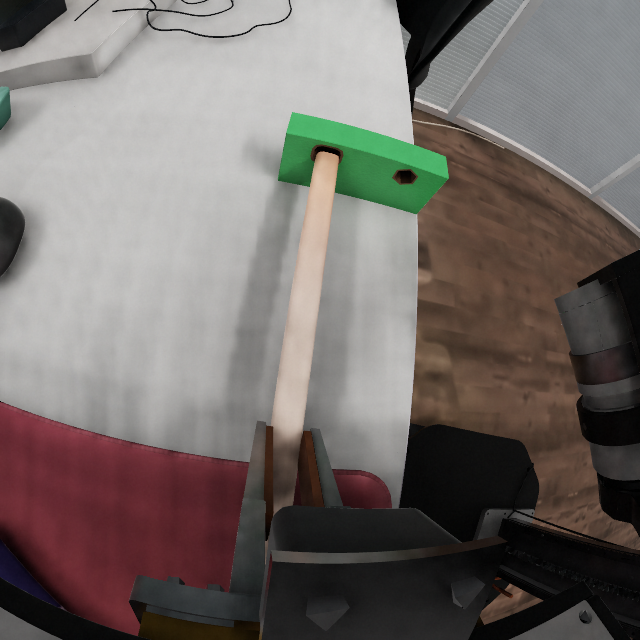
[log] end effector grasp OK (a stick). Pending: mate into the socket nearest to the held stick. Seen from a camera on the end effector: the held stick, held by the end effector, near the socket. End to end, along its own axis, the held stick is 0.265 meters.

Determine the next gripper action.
Shift the stick 2.8 mm nearer to the camera. Then guide it straight in.

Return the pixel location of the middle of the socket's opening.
[326, 155]

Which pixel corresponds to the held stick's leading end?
[327, 159]

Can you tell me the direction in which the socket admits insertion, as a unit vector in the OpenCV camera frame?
[0.11, -0.96, 0.27]

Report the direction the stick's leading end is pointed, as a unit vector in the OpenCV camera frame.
[0.12, -0.95, 0.29]

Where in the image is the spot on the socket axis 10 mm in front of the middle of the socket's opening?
[324, 167]

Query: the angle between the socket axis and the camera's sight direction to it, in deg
46

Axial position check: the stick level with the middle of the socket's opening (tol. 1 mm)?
Yes

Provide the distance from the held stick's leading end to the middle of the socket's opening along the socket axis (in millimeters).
0.5

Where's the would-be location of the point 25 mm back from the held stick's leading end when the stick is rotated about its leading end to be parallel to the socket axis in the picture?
[322, 191]
